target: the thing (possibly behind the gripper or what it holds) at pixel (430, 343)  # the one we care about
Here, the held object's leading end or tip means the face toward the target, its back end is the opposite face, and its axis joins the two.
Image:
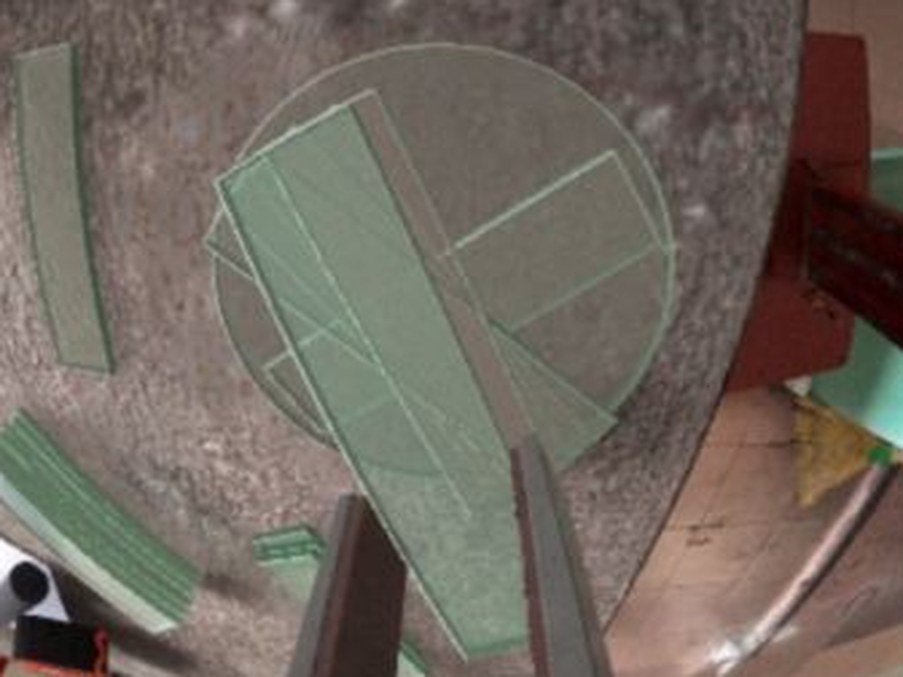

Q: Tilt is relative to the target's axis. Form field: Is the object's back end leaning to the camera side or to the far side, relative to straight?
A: The back end leans 12° to the camera side.

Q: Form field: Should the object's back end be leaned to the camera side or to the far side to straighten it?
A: The back end should be leaned 12° to the far side.

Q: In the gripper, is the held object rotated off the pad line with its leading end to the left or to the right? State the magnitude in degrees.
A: Unclear from this view: probably between 12° left and 17° right. A closer look or another angle would help.

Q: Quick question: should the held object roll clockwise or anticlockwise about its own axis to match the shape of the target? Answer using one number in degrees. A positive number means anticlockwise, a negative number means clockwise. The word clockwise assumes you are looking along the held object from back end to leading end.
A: 0

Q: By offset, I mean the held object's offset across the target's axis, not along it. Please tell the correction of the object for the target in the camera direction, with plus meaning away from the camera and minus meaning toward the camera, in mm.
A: -2.4 mm

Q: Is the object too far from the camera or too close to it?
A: Too far from the camera, by 2.4 mm.

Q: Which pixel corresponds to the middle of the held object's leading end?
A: (419, 431)

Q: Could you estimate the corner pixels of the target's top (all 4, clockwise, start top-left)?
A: (257, 150), (371, 86), (561, 487), (470, 516)

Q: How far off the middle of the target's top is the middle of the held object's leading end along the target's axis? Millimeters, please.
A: 32.2 mm

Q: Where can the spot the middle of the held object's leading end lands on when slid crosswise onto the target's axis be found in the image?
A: (420, 421)

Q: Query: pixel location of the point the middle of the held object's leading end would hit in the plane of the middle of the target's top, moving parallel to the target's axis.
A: (429, 351)
